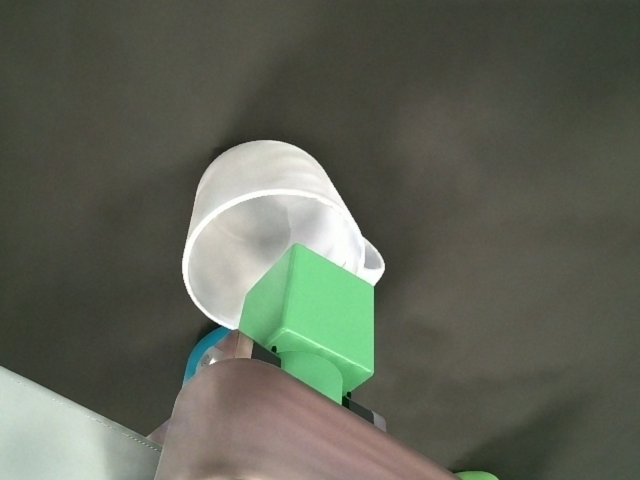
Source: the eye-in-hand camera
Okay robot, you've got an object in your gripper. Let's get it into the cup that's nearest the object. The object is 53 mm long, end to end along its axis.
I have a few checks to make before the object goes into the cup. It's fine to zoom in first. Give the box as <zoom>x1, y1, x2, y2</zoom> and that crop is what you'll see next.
<zoom>40, 80, 420, 460</zoom>
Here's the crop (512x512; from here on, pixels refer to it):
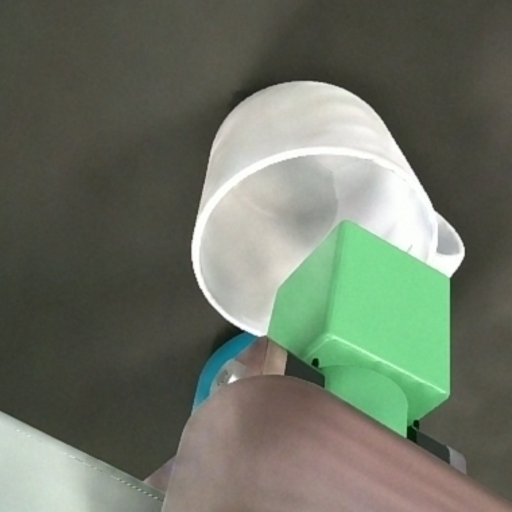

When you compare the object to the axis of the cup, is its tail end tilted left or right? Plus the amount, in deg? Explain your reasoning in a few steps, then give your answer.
Leading end at (362, 282)
30 mm back along its center line: (350, 382)
If it were straight, that would be at (383, 371)
The difference has a component of 34.5 px left
At about 4.66 px/mm, that's 34.5 / 4.66 = 7.4 mm
Its tail end leans asin(7.4 / 30) = 14° that way, so its leading end points right
Answer: Left, 14°

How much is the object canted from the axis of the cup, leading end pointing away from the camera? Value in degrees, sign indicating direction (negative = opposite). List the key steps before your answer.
If it were straight, the object would be seen about 40° from end-on
It's seen about 46° from end-on
Its tail end leans 46 - 40 = 6° farther from the camera, so its leading end points closer to the camera
Answer: -6

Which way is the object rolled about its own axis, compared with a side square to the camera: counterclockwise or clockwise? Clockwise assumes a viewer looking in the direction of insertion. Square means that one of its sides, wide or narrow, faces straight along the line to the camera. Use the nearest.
Clockwise

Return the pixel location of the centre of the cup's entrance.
(318, 253)

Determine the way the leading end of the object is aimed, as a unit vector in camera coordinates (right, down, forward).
[0.07, -0.66, 0.75]

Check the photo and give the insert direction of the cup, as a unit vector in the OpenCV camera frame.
[-0.17, -0.56, 0.81]

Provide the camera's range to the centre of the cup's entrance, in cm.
20.1 cm

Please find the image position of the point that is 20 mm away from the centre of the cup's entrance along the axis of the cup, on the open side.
(327, 303)

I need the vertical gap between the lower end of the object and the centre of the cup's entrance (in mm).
13.6 mm

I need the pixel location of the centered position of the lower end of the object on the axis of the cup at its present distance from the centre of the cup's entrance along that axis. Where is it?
(324, 286)

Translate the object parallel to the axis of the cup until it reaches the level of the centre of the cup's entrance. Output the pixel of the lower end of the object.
(354, 249)

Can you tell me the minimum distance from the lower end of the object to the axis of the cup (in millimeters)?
9.4 mm
